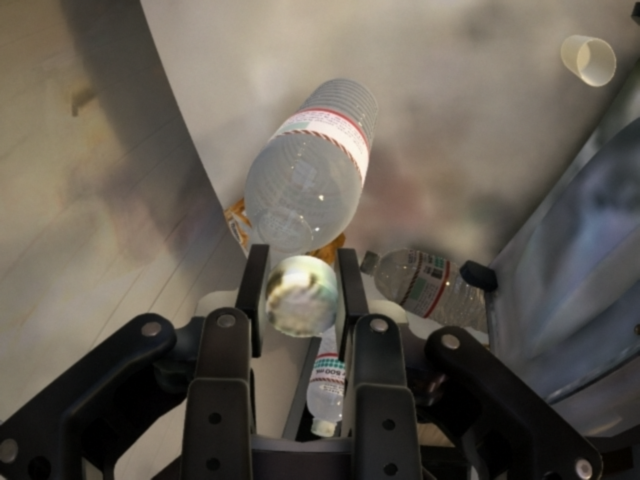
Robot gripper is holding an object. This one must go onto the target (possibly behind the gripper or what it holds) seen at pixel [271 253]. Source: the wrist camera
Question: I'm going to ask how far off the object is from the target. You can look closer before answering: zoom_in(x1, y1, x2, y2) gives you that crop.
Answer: zoom_in(190, 100, 460, 370)
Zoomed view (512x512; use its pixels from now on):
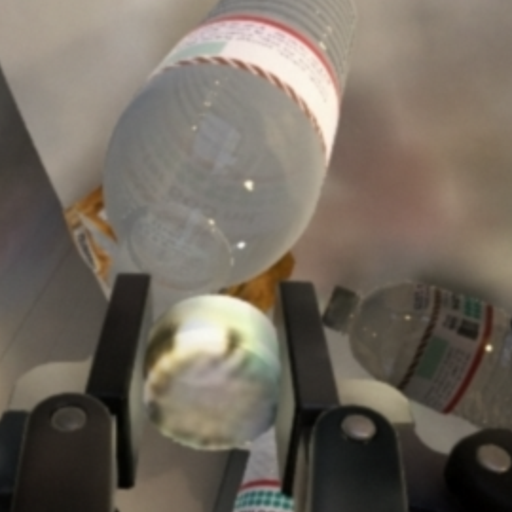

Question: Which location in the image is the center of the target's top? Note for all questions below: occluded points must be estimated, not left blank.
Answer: x=155, y=290

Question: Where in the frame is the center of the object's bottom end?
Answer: x=213, y=356

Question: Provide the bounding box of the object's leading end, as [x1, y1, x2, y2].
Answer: [144, 295, 281, 410]

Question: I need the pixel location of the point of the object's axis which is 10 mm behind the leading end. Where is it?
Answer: x=212, y=385

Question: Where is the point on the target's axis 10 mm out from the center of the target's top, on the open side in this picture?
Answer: x=140, y=321

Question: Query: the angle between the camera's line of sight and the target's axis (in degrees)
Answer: 50.0°

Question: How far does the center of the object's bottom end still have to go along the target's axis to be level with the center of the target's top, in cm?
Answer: 2.0 cm

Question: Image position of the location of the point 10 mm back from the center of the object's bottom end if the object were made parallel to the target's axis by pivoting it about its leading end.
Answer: x=199, y=396

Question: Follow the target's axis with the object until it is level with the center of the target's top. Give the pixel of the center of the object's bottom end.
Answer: x=237, y=287

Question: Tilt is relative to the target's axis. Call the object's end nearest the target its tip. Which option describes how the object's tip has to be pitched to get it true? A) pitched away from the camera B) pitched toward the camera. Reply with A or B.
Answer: B

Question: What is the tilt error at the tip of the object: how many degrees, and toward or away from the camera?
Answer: 23.0° away from the camera

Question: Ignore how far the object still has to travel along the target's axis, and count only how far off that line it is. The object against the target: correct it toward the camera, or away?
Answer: away

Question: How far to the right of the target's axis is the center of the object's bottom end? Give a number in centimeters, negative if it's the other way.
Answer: 1.7

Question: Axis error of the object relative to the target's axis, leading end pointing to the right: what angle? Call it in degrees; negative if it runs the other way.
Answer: -7.1

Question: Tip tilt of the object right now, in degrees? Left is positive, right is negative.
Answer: +7.1°

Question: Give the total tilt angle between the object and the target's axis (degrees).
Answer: 24.0°
